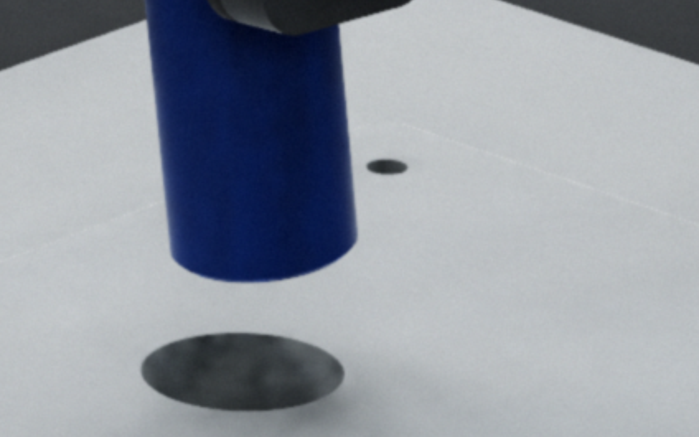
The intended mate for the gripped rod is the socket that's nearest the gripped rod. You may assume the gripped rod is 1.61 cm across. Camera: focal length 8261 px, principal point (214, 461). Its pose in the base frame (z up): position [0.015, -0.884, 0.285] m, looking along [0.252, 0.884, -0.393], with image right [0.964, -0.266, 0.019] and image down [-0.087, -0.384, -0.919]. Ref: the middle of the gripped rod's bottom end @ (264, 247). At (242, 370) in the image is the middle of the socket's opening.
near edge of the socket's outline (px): (241, 409)
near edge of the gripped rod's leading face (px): (264, 284)
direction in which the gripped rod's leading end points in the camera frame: [0.09, 0.91, 0.42]
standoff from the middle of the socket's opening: 10.1 mm
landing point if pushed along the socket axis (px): (261, 356)
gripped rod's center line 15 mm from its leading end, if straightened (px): (268, 82)
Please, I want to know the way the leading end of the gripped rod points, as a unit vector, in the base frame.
[0.11, 0.00, -0.99]
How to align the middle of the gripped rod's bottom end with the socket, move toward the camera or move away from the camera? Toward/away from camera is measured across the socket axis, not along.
toward
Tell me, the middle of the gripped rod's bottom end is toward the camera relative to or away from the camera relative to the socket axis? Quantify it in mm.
away, 3.2 mm
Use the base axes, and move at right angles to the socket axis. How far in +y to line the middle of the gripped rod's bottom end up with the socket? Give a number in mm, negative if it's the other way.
-2.7
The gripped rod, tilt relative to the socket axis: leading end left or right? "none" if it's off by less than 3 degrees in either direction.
right
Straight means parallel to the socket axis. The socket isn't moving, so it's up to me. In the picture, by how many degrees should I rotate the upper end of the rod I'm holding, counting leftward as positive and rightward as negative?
-6°
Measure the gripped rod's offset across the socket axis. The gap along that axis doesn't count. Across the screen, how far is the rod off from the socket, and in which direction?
1.6 mm to the right
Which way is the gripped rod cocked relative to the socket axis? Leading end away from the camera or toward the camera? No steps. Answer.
away
